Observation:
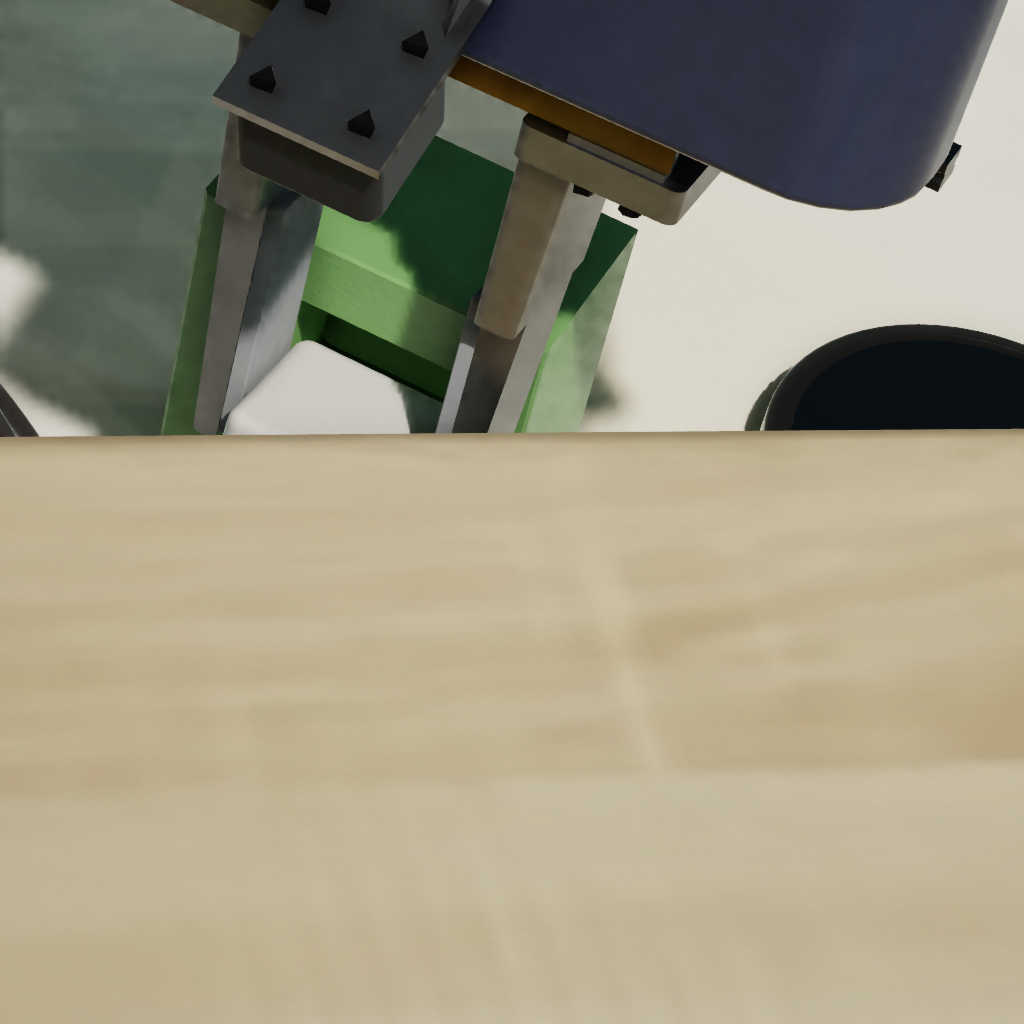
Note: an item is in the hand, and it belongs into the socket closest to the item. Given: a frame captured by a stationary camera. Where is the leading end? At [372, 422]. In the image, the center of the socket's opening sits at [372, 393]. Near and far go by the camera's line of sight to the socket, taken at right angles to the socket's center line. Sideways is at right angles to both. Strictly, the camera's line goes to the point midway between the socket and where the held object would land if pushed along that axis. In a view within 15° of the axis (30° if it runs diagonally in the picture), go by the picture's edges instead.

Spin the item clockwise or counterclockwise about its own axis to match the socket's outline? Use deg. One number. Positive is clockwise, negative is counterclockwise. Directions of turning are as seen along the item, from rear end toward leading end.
-1
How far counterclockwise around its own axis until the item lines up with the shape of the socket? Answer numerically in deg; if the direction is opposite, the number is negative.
1
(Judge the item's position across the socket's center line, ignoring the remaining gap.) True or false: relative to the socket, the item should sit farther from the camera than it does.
False
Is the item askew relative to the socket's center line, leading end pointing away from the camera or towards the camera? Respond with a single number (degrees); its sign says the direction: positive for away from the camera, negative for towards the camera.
6
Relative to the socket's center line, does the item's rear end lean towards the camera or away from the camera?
Towards
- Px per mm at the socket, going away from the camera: 4.0
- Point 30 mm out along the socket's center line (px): [293, 493]
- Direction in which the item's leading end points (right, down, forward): [0.38, -0.51, 0.77]
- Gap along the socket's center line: 3.5 mm
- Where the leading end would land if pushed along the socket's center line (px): [381, 411]
